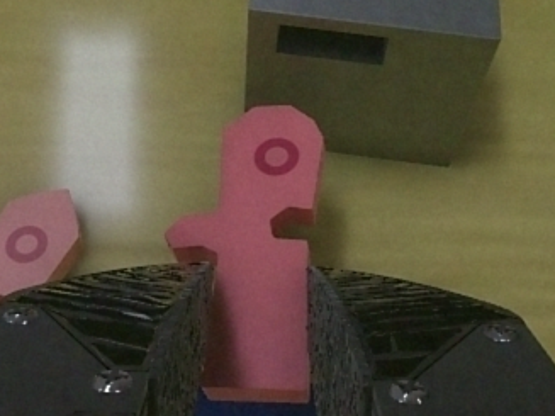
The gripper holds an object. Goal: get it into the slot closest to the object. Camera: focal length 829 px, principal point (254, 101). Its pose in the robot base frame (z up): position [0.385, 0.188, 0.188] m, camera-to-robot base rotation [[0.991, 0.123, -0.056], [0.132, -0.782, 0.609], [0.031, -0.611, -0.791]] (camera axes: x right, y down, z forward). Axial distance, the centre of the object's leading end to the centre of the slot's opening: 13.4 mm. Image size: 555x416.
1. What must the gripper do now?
Swing the object's back end 3 deg to the left, pivoting on its leading end. Roll it 9 deg clockwise, as seen from its back end. Shift the object 10.9 mm to the right and 11.4 mm nearer to the camera. Then guide it straight in.
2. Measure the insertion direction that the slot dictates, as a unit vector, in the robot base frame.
[0.00, 1.00, 0.00]
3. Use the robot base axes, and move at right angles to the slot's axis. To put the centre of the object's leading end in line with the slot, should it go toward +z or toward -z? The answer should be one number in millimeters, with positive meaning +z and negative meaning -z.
11.4
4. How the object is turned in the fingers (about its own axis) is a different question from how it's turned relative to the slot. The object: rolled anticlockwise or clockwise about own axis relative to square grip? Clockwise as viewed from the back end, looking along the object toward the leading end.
Anticlockwise
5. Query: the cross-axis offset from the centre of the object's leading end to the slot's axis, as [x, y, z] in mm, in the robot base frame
[11.0, 0.0, 11.4]
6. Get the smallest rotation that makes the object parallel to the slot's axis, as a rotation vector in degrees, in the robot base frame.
[0, 0, -3]
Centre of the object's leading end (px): (275, 114)
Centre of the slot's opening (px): (331, 45)
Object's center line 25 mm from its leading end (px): (268, 207)
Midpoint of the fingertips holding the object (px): (258, 289)
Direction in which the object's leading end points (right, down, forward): [0.07, -0.79, 0.60]
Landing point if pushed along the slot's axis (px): (281, 71)
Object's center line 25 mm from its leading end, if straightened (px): (261, 205)
